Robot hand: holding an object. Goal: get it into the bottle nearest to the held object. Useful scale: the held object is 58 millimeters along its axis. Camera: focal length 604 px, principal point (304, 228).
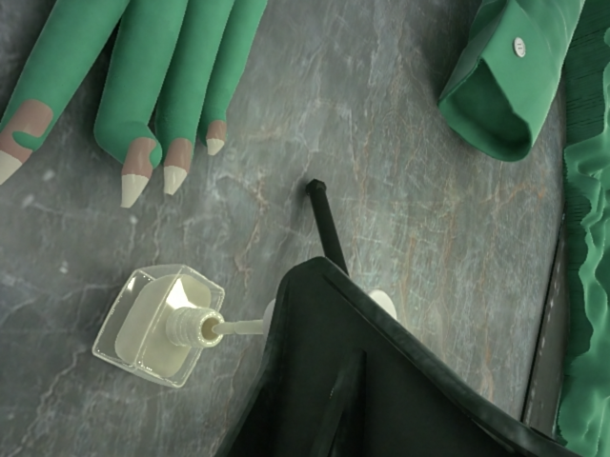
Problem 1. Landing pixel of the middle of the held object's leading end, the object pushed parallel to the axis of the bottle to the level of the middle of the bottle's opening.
(209, 328)
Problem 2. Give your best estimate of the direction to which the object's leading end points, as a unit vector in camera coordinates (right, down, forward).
[-0.76, 0.13, 0.64]
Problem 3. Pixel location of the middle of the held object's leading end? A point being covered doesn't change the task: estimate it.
(214, 328)
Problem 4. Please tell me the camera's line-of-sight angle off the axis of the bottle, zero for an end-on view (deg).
37.8
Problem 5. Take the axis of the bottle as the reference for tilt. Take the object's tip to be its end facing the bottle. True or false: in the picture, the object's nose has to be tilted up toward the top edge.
True
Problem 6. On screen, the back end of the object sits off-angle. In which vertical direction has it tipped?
Up
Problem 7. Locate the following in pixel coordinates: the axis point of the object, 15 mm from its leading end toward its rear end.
(250, 327)
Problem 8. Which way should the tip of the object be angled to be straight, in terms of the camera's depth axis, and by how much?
Away from the camera, 2.7°
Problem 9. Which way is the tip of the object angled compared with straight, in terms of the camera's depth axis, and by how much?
Toward the camera, 2.7°
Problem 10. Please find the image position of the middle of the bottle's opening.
(211, 329)
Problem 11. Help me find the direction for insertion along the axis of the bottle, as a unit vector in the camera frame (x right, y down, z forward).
[-0.72, 0.06, 0.69]
